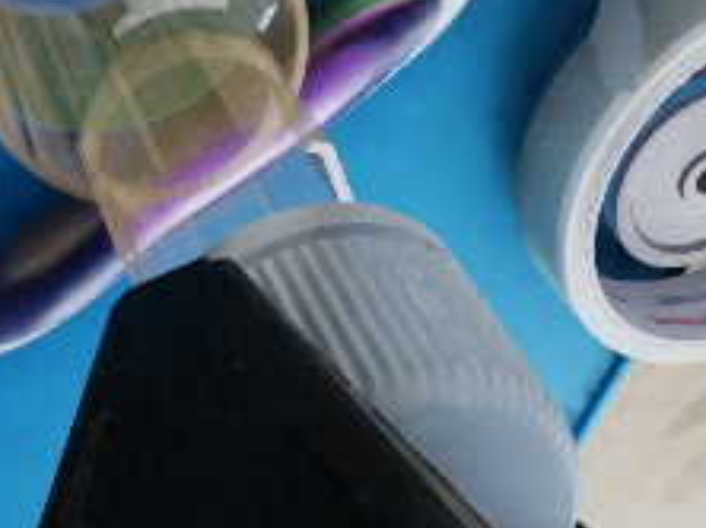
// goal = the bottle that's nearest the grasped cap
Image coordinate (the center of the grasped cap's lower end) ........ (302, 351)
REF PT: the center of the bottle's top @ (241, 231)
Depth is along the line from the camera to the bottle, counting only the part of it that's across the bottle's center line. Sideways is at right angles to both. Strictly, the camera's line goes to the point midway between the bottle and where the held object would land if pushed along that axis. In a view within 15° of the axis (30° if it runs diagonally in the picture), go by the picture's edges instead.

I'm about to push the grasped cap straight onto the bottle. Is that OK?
No. Tilt the grasped cap's rear end 3° farther from the camera, pivoting on its leading end. Shift the grasped cap 4.5 mm farther from the camera. Then push it straight on.
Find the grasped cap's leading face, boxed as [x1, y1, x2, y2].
[128, 200, 463, 488]
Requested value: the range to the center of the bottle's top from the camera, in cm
14.4 cm
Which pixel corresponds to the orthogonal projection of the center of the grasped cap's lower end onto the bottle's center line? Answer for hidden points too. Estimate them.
(319, 380)
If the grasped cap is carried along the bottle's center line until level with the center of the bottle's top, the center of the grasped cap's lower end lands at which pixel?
(225, 203)
